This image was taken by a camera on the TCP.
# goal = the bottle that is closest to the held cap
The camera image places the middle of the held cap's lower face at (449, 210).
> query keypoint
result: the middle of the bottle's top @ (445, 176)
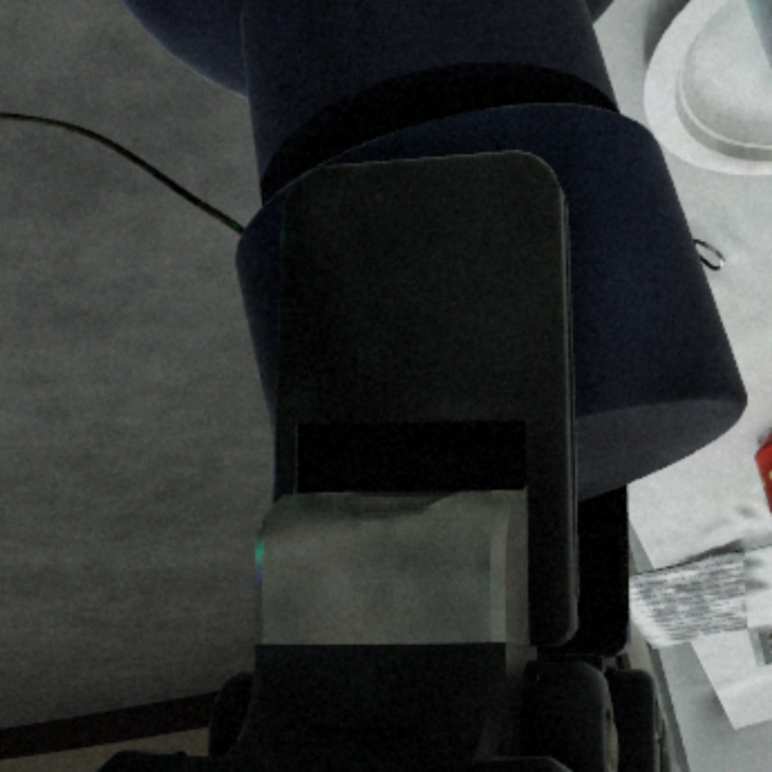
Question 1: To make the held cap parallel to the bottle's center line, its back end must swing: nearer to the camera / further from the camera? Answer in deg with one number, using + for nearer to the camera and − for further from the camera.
7.7

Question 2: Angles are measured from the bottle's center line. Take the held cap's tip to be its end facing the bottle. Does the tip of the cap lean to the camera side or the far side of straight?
It leans to the camera side, by 7.7°.

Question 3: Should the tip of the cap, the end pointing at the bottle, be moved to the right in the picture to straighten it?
Yes
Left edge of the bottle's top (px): (263, 215)
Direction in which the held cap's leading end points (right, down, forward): [-0.27, -0.87, 0.42]
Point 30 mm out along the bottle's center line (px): (508, 460)
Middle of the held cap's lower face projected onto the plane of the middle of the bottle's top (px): (441, 175)
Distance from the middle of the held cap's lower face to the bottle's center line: 0.5 mm
